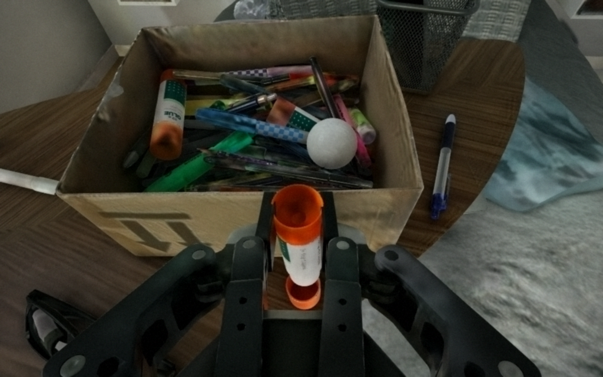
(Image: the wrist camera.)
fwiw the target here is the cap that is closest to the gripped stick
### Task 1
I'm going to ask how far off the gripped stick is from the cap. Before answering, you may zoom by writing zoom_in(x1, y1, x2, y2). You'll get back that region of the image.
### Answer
zoom_in(270, 220, 370, 320)
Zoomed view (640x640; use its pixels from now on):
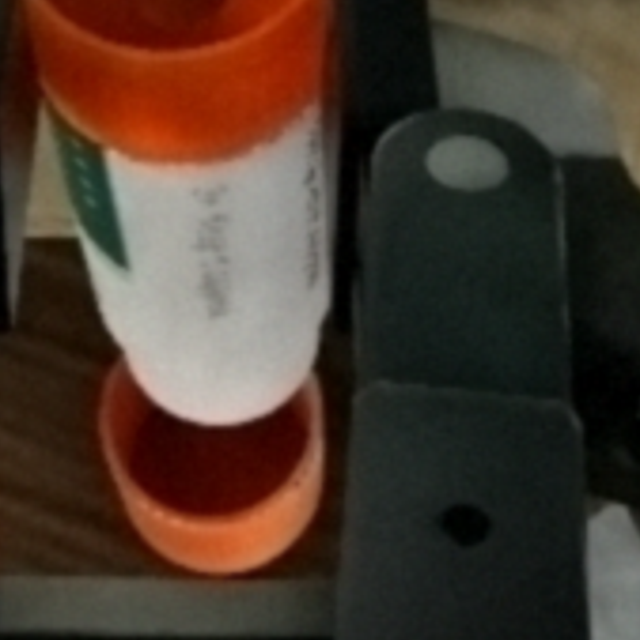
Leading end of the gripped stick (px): (220, 325)
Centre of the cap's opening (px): (210, 412)
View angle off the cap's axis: 17°
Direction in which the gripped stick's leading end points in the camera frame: [0.05, 0.55, 0.83]
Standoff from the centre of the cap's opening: 5.1 mm
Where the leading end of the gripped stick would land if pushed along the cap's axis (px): (222, 339)
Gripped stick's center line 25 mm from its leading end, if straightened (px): (208, 247)
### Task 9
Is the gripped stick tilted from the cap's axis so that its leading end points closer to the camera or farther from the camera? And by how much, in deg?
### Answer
1° farther
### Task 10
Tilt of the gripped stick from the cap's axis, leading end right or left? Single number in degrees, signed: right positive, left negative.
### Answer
-1
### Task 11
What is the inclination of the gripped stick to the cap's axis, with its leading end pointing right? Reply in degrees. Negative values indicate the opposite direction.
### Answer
-1
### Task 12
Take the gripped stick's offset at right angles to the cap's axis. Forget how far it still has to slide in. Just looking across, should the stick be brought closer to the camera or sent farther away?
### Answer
closer
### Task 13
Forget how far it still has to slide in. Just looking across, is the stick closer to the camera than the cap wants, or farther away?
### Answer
farther away
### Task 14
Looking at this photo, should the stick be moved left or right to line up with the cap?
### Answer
It should be moved left.
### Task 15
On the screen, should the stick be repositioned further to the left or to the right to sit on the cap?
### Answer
It should be repositioned further to the left.
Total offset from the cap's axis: 8.8 mm
